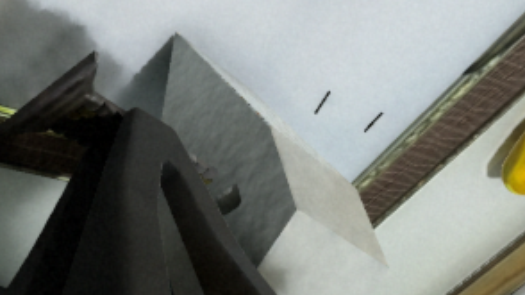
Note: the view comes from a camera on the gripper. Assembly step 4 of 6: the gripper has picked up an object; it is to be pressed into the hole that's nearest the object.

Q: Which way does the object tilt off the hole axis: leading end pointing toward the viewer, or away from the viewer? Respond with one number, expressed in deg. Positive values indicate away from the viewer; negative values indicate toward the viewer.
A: 1

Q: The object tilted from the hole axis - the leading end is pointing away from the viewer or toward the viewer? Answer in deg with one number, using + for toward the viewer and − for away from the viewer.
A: -1

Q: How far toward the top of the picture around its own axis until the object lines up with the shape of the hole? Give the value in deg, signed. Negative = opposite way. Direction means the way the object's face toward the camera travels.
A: 4
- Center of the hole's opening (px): (213, 210)
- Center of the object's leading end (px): (203, 185)
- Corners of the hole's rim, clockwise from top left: (187, 215), (236, 183), (242, 204), (190, 236)
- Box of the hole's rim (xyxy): [187, 183, 242, 236]
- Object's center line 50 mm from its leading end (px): (59, 104)
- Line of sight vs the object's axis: 47°
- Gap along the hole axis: 7.5 mm
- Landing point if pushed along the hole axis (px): (221, 195)
